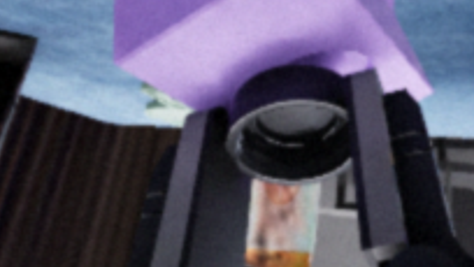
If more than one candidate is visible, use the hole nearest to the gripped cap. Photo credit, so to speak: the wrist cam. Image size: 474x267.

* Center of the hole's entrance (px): (317, 92)
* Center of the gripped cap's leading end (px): (296, 105)
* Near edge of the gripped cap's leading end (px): (284, 61)
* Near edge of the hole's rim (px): (307, 54)
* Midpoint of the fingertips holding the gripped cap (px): (295, 141)
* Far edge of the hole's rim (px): (325, 124)
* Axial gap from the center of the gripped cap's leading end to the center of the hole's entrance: 3.3 mm
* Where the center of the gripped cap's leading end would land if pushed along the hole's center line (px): (293, 93)
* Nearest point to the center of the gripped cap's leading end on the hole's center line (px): (321, 104)

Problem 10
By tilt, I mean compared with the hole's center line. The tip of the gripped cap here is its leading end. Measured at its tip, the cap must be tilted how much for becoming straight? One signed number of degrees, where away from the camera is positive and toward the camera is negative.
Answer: -8°

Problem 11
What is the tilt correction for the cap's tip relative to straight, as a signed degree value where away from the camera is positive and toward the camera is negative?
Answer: -8°

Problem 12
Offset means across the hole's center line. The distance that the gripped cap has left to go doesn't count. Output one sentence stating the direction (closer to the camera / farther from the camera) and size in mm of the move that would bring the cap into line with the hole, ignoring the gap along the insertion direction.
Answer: Move it 2.8 mm farther from the camera.

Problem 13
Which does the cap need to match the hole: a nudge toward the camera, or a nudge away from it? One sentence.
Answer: It needs a nudge away from the camera.

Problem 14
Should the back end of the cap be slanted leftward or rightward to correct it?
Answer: It should be slanted rightward.
